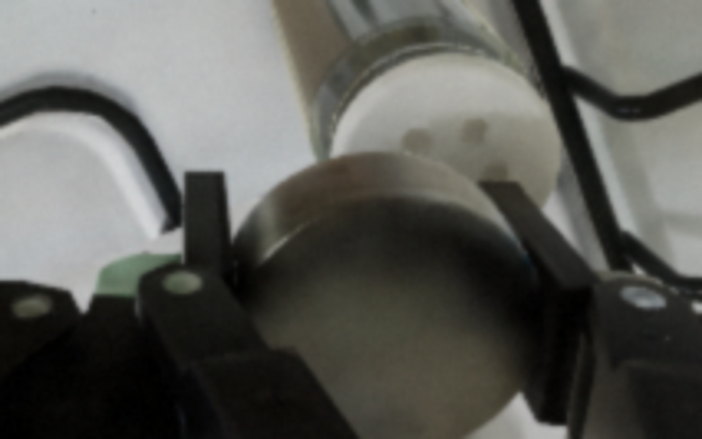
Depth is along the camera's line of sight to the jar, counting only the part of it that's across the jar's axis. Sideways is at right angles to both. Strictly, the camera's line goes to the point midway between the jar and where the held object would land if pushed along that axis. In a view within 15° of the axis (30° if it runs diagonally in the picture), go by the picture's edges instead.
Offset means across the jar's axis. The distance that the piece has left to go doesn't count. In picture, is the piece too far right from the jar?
No
